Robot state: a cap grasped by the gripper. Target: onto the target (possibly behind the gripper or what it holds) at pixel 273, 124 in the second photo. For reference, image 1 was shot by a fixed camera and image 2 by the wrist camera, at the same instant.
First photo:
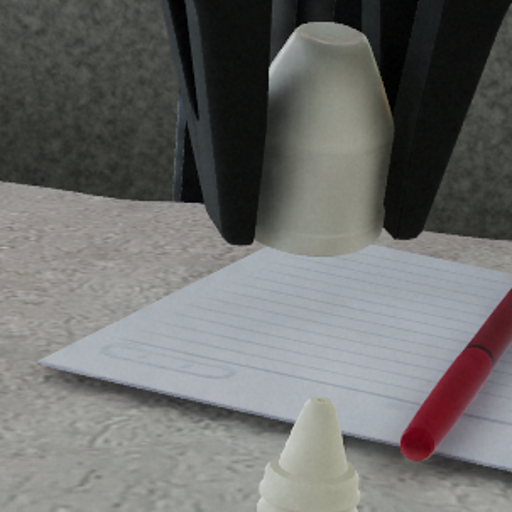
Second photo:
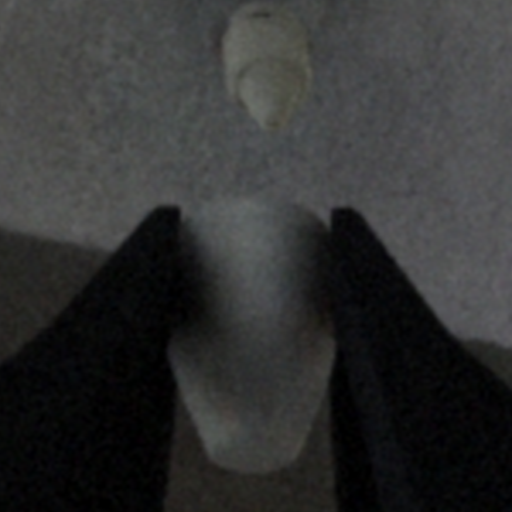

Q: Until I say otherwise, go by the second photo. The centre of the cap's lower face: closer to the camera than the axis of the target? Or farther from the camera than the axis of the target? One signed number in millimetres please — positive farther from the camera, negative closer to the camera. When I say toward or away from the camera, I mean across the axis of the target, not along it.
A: 0

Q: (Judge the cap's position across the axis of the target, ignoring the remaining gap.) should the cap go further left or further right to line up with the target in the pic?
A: further right

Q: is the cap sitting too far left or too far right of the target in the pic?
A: too far left

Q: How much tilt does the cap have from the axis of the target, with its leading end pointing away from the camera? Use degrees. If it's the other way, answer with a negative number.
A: -13

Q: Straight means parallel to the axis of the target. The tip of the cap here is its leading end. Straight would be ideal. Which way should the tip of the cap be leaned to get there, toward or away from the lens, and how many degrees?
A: Away from the lens, 13°

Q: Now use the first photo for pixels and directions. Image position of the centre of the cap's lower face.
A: (307, 219)

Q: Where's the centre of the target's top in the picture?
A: (320, 400)

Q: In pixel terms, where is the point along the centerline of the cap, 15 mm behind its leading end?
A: (321, 114)

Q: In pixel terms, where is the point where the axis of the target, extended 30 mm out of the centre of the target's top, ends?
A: (339, 181)

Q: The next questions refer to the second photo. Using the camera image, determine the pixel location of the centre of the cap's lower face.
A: (251, 242)

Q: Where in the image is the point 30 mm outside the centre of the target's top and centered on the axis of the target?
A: (283, 275)

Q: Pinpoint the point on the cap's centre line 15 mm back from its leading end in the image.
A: (252, 358)

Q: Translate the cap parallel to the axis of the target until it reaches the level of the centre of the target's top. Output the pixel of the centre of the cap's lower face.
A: (248, 122)

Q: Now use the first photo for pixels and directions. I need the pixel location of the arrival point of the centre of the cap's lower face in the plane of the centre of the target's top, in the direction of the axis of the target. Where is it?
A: (292, 399)
